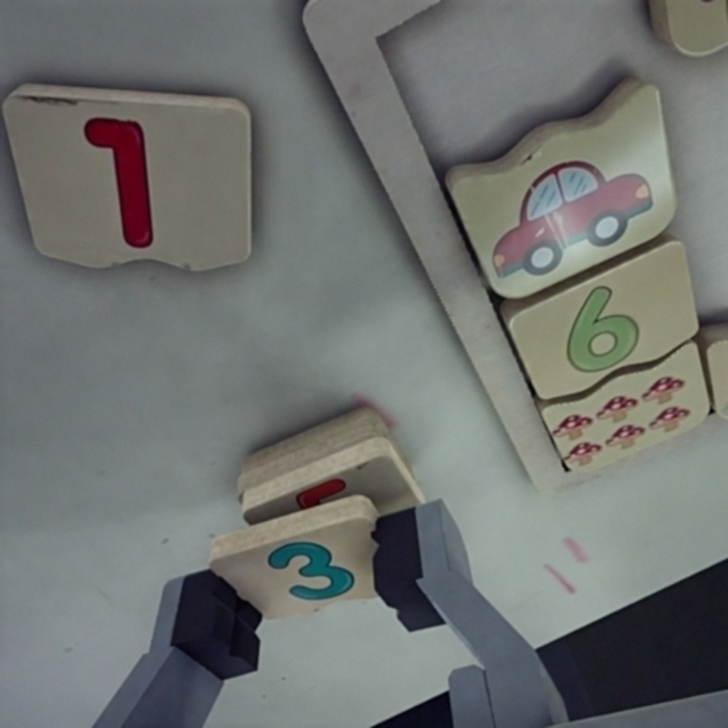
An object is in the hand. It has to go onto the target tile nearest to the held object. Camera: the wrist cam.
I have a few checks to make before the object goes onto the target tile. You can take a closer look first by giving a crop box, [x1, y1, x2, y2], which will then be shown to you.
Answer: [110, 298, 540, 728]
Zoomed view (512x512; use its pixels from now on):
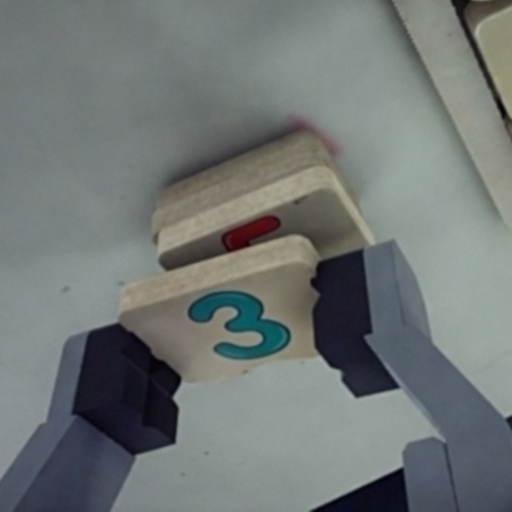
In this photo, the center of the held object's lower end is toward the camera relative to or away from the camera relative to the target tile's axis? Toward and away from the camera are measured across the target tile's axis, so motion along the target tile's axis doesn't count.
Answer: Away
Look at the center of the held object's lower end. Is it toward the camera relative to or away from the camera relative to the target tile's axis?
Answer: Away
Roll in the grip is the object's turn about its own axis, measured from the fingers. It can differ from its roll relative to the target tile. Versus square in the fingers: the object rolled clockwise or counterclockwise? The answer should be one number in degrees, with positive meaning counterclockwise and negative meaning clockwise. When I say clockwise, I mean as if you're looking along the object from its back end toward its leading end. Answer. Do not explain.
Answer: -1
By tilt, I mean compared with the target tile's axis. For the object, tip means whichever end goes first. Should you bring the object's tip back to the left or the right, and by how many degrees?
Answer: The left, 5°
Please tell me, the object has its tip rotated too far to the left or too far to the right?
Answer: Too far to the right.
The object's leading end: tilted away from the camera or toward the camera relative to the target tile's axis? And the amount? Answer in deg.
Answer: Toward, 1°
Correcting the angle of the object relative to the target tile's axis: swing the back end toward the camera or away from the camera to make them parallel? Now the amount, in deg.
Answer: Toward, 1°
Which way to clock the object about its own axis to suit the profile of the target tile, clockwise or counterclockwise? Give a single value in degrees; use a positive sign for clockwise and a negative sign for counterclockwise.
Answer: -2
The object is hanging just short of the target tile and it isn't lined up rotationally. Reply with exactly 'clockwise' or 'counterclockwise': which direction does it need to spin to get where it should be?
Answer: counterclockwise
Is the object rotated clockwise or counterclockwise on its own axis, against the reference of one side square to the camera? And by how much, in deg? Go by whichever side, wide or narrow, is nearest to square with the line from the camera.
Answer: Counterclockwise, 26°
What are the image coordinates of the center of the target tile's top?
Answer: [273, 264]
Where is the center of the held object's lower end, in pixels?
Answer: [242, 302]
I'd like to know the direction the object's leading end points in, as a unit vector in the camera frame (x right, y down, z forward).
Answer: [-0.04, -0.64, 0.77]
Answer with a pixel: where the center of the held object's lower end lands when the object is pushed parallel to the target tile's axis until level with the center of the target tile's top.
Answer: [240, 273]
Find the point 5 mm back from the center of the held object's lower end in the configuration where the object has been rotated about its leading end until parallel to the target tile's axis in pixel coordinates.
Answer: [244, 326]
